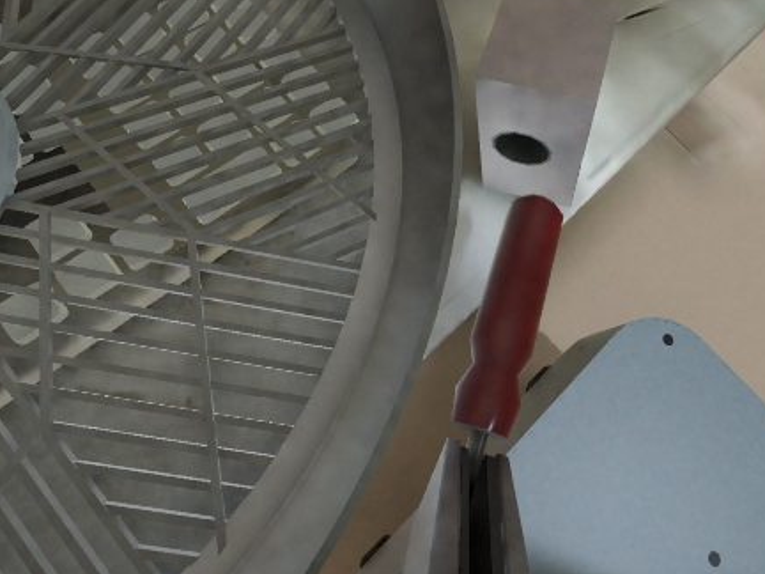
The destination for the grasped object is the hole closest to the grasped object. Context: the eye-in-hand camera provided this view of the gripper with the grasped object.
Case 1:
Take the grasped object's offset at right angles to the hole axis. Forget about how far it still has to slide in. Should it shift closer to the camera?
Yes
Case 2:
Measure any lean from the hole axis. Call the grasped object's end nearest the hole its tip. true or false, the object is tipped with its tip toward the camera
false
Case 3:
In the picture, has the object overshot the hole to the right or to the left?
It has overshot to the right.
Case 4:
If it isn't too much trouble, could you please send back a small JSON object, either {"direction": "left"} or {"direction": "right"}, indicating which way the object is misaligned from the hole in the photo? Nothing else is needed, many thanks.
{"direction": "right"}
